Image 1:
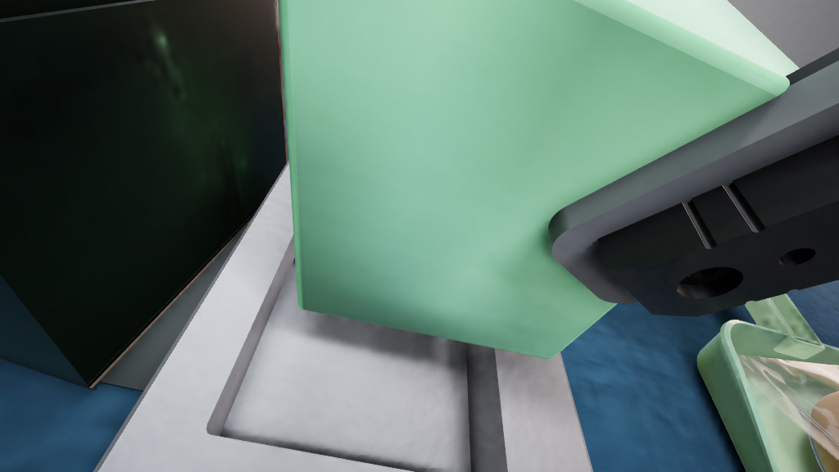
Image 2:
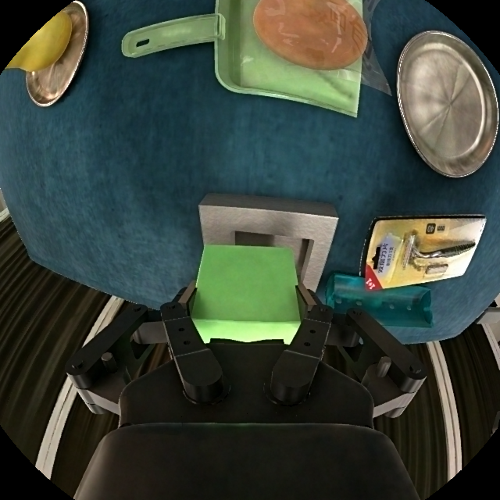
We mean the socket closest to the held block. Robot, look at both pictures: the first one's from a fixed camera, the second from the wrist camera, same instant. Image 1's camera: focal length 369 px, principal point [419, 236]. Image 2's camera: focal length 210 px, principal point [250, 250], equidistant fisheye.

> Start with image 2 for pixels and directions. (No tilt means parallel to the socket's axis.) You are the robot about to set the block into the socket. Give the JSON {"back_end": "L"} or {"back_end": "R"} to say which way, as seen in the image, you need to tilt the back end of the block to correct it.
{"back_end": "L"}

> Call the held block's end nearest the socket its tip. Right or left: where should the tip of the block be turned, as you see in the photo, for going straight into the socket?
right

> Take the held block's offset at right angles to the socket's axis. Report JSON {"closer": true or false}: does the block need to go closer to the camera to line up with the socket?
{"closer": false}

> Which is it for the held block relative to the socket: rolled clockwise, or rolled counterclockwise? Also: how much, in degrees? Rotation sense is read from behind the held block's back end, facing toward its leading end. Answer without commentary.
1° clockwise

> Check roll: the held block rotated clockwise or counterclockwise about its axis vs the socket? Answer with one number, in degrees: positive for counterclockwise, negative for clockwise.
-1

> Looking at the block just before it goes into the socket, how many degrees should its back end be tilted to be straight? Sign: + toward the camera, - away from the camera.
+5°
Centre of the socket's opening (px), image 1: [387, 313]
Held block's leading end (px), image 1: [435, 228]
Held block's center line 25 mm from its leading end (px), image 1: [461, 158]
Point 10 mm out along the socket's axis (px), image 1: [397, 292]
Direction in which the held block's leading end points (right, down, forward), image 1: [-0.22, 0.66, 0.71]
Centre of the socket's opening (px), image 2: [269, 262]
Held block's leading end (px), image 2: [247, 269]
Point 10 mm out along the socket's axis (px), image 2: [268, 269]
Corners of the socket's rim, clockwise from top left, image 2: [229, 230], [314, 238], [301, 288], [232, 281]
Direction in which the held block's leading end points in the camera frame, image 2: [0.04, -0.70, 0.71]
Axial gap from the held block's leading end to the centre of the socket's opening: 20 mm
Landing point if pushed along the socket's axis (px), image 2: [250, 255]
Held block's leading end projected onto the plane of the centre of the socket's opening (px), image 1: [414, 271]
